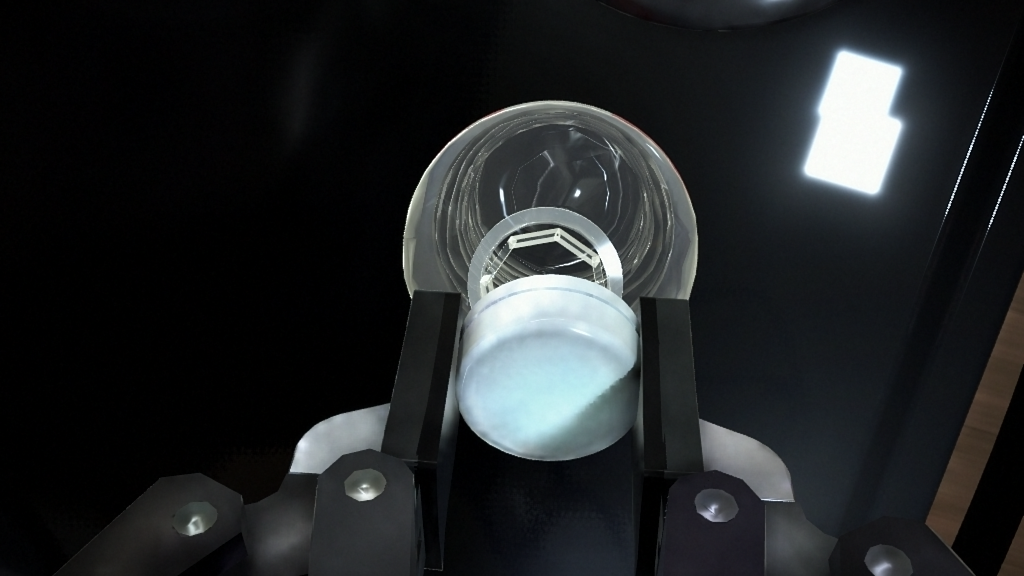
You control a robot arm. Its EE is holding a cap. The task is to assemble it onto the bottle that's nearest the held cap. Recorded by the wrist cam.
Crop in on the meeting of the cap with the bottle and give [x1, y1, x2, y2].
[420, 130, 730, 440]
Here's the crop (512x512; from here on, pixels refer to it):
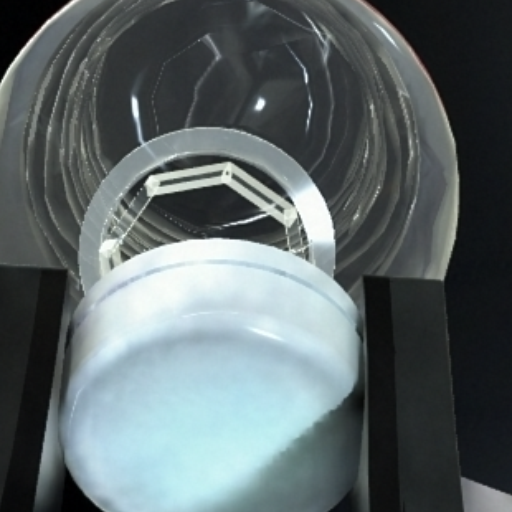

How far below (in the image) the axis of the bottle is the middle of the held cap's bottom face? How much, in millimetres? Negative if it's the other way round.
2.9

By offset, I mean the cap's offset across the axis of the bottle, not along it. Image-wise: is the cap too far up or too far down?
Too far down

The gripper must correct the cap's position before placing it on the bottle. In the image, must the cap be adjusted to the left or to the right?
To the left

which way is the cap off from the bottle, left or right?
right

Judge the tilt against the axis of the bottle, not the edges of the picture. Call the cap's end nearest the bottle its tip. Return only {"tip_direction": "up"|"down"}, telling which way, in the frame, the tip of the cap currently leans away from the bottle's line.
{"tip_direction": "up"}

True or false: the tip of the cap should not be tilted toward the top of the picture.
True
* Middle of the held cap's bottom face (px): (216, 358)
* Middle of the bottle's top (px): (205, 275)
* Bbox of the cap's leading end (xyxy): [64, 234, 370, 470]
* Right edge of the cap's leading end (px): (371, 362)
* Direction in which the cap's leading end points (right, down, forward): [0.08, -0.58, 0.81]
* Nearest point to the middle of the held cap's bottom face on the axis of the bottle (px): (192, 327)
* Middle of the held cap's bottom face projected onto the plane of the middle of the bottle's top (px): (225, 302)
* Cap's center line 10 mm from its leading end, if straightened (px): (212, 384)
